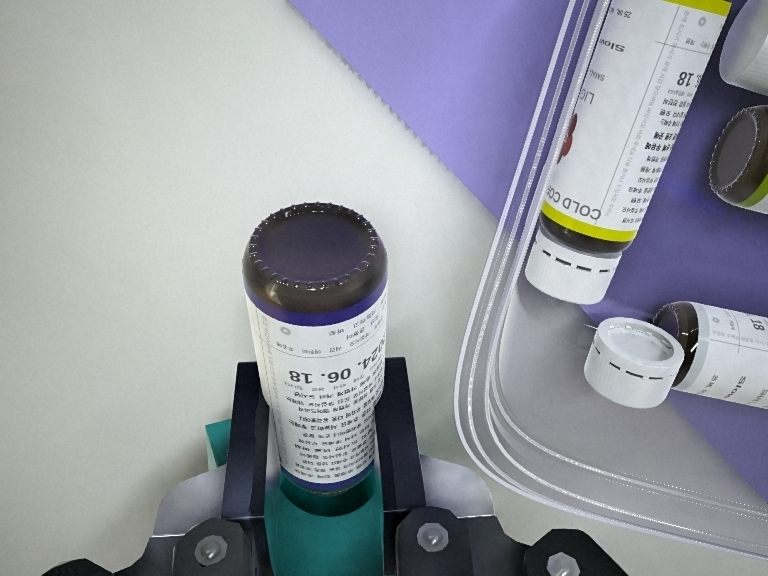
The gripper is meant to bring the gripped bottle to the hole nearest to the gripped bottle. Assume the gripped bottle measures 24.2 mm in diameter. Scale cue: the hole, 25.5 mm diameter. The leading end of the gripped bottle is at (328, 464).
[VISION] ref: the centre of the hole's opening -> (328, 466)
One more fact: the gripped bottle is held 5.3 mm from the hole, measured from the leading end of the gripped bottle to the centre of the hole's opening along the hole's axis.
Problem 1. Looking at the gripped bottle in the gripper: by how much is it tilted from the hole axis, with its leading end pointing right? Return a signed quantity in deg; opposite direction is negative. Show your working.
Leading end at (328, 464)
50 mm back along its center line: (319, 323)
If it were straight, that would be at (351, 326)
The difference has a component of 32.2 px left
At about 5.51 px/mm, that's 32.2 / 5.51 = 5.8 mm
Its rear end leans asin(5.8 / 50) = 7° that way, so its leading end points right
Answer: 7

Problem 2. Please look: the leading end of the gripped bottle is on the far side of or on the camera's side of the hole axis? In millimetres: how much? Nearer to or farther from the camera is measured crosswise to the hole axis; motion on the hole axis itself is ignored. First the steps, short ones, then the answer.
Leading end at (328, 464), hole at (328, 466)
Gap along the axis ≈ 5.3 mm
Pushed straight in, it lands at (326, 476)
Its miss has a component of 10.0 px towards the camera
Scale that way ≈ 3.77 px/mm
Offset = 10.0 / 3.77 = 2.7 mm
Answer: camera's side, 2.7 mm

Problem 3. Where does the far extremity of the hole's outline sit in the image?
(336, 421)

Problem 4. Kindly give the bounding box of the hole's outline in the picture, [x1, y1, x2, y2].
[275, 421, 381, 516]
